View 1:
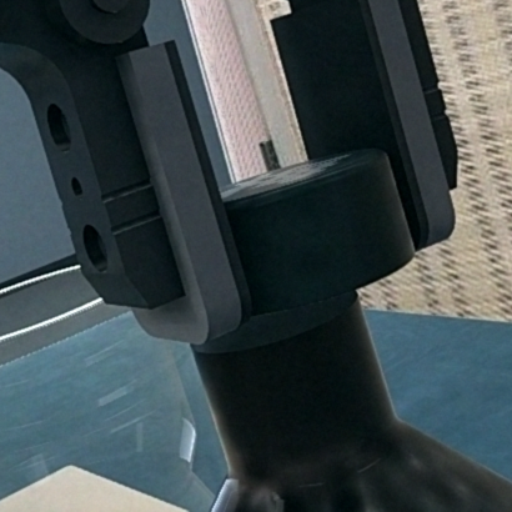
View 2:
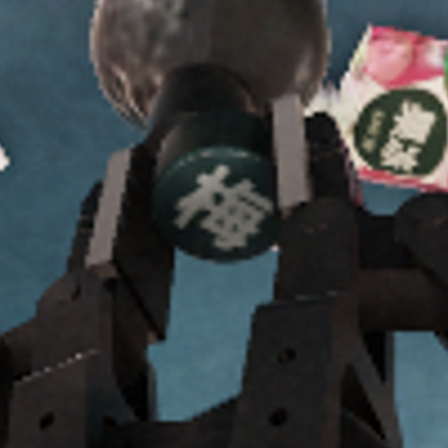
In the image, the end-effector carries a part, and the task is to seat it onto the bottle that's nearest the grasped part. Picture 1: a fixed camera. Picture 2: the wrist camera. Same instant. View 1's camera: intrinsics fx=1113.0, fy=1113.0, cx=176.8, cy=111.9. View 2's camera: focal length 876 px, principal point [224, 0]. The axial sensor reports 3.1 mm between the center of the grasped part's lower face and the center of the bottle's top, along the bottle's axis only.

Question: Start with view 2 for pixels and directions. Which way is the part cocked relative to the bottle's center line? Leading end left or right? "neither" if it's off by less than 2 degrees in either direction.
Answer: neither
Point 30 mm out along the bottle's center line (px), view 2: [185, 251]
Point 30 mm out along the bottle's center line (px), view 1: [206, 109]
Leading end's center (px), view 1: [309, 281]
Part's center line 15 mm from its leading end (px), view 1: [278, 177]
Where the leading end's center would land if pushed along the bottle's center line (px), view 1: [316, 302]
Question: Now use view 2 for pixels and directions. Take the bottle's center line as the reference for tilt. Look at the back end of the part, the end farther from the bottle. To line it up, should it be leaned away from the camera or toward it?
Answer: Away
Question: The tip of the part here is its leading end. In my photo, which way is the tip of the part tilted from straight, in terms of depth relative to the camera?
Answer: Away from the camera
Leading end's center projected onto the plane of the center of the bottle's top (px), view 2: [225, 157]
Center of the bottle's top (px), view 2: [197, 156]
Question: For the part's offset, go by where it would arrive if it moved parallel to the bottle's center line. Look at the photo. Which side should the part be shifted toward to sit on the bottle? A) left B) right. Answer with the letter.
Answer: A
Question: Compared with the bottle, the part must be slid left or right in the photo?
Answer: Left
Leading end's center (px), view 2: [225, 165]
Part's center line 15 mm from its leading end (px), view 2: [223, 209]
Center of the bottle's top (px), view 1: [273, 318]
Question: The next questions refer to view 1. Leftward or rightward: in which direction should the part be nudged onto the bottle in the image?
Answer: Leftward
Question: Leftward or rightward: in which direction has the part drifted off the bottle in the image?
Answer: Rightward
